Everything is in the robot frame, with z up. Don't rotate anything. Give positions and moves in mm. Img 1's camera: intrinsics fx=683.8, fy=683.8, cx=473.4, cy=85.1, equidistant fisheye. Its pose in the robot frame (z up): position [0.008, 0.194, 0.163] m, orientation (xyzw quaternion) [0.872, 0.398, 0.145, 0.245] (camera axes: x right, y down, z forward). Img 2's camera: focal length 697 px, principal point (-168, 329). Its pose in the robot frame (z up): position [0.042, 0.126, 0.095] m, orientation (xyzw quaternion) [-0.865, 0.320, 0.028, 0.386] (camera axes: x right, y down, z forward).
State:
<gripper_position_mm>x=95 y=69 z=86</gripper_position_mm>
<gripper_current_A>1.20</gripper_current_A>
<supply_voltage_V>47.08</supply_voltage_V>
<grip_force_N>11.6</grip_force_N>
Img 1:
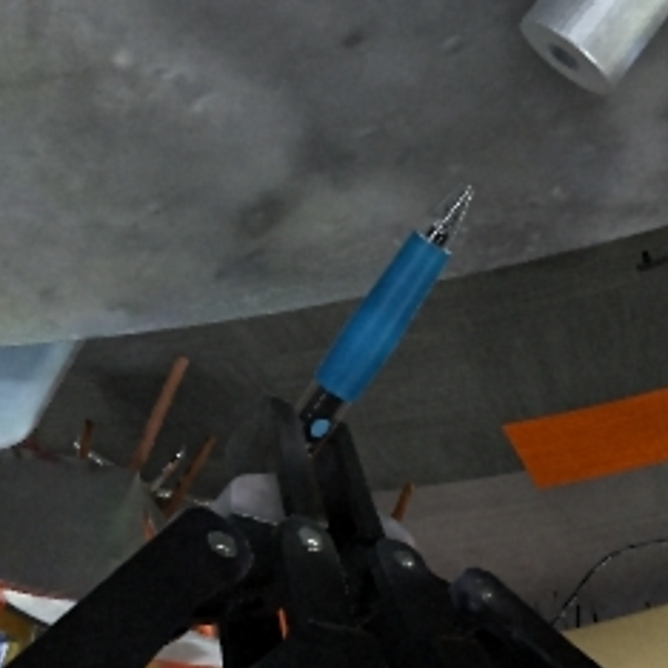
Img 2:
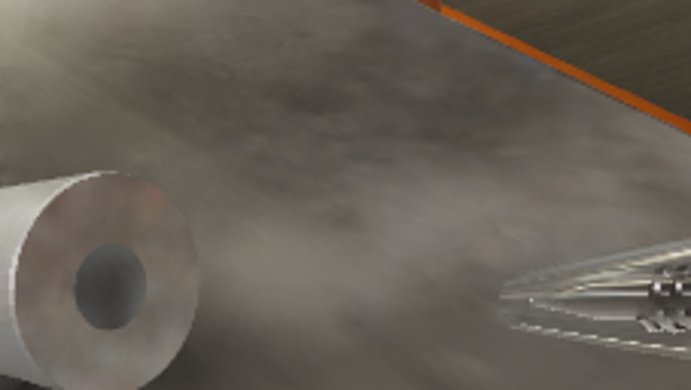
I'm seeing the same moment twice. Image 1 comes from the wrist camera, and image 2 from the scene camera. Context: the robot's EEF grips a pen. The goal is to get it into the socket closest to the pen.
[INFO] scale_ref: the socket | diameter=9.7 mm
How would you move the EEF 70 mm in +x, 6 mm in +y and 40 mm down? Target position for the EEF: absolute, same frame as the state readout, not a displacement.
x=165 y=75 z=46
